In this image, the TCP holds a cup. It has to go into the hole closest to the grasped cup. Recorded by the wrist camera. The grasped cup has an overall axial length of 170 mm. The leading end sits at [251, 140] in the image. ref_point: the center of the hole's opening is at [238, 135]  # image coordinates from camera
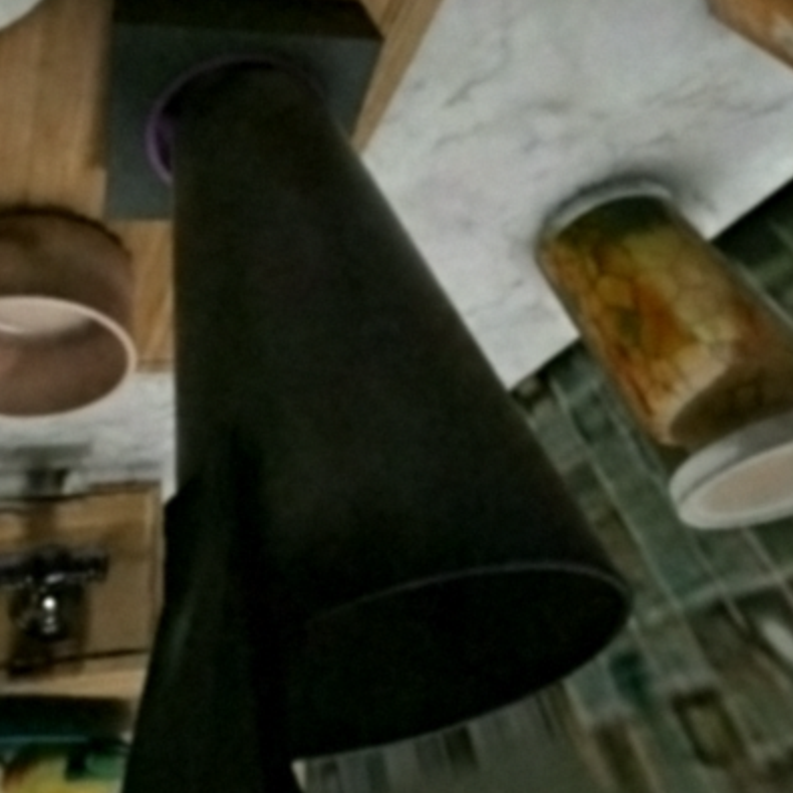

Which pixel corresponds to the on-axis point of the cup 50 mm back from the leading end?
[276, 223]
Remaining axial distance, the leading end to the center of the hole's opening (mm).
4 mm
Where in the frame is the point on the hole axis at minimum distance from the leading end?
[240, 141]
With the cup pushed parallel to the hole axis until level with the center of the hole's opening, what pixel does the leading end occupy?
[250, 133]
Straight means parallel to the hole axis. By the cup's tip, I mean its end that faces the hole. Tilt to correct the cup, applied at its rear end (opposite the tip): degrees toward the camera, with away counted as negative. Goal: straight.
-3°
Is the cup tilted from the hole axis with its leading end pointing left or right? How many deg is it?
left, 3°
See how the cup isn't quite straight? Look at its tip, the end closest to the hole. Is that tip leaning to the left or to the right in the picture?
Left
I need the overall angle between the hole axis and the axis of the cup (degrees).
4°
